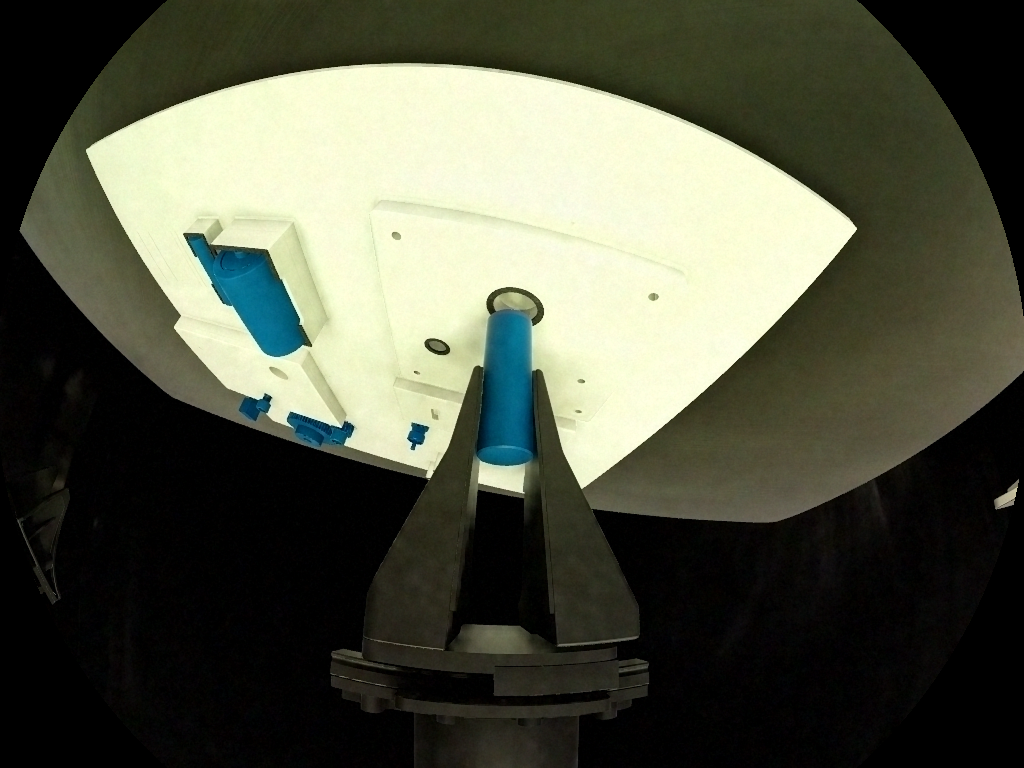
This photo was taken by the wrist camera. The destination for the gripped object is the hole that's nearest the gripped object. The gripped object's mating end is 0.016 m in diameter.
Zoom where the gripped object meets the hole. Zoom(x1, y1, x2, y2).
zoom(360, 200, 610, 450)
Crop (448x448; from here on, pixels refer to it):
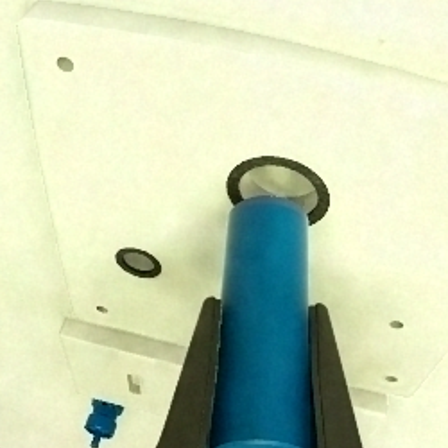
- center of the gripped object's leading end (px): (267, 221)
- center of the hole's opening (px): (277, 195)
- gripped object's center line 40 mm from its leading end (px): (262, 408)
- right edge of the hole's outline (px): (317, 205)
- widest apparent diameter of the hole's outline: 81 px
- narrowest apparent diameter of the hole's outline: 55 px
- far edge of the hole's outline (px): (270, 220)
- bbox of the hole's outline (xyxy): [238, 165, 317, 222]
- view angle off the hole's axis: 47 deg
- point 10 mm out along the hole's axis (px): (268, 230)
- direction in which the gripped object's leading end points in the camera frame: [0.02, -0.85, 0.52]
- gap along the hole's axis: 0.0107 m
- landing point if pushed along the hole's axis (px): (277, 183)
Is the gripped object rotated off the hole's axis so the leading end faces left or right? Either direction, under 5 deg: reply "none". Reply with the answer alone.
left
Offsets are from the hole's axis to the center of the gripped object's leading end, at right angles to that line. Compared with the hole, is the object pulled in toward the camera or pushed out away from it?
Pulled in
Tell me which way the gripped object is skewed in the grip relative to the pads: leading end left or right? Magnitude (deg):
0 deg
